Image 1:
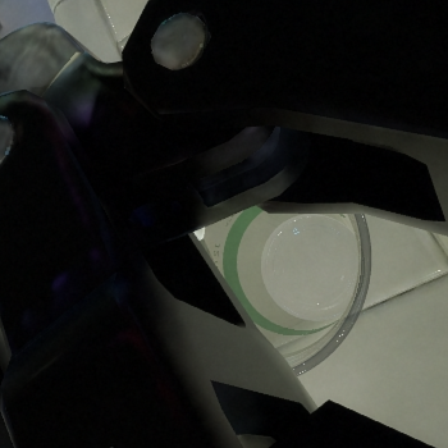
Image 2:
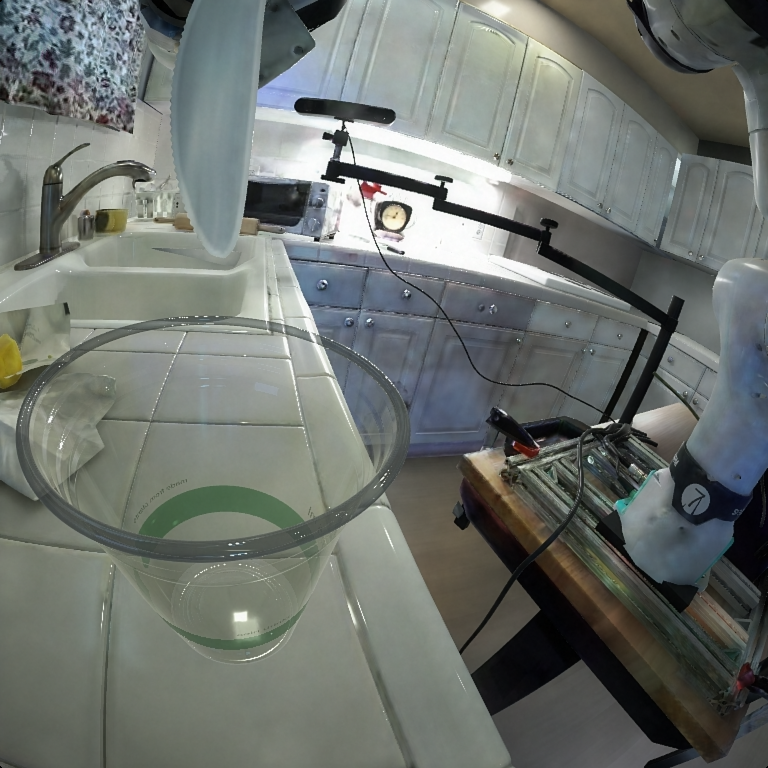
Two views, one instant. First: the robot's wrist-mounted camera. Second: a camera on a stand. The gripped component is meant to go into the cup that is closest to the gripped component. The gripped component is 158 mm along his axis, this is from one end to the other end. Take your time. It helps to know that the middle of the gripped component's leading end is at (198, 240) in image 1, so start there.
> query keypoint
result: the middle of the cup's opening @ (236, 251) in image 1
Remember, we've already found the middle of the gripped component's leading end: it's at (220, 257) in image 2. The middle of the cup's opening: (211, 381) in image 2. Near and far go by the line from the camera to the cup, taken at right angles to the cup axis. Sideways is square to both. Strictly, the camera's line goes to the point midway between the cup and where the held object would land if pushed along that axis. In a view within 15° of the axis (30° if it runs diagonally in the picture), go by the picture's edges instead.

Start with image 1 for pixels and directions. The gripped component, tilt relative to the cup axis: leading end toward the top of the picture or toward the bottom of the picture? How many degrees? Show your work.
Leading end at (198, 240)
10 mm back along its center line: (187, 234)
If it were straight, that would be at (185, 237)
The difference has a component of 3.9 px toward the top of the picture
At about 3.13 px/mm, that's 3.9 / 3.13 = 1.2 mm
Its back end leans asin(1.2 / 10) = 7° that way, so its leading end points toward the bottom of the picture
Final answer: 7° down
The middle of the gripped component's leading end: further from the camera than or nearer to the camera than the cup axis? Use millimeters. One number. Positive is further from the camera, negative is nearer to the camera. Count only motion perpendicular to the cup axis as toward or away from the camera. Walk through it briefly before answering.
Image 1: leading end at (198, 240), cup at (236, 251)
Image 2: leading end at (220, 257), cup at (211, 381)
Let g be the gap along the axis, d the offset away from image 1's camera, and s the offset downward in image 1
s ≈ -1.0 mm
In image 1 it looks 12.8 mm out along the axis: 0.37 g + 0.93 d + 0.01 s = 12.8
In image 2 it looks 24.4 mm out along the axis: 0.87 g - 0.33 d + 0.36 s = 24.4
Solving: g = 29.3 mm, d = 2.1 mm
Final answer: 2.1
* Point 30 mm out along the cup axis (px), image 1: (202, 244)
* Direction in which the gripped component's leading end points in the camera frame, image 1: [0.44, 0.33, 0.84]
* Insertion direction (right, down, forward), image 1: [0.51, 0.21, 0.83]
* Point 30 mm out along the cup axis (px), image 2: (216, 251)
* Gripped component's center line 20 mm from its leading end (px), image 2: (221, 157)
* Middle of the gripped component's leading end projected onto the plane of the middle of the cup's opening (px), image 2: (215, 386)
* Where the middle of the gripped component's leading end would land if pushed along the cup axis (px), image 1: (231, 247)
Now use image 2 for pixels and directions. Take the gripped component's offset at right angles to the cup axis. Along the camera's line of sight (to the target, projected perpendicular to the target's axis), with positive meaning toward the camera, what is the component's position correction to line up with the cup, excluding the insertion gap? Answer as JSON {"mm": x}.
{"mm": -2.2}
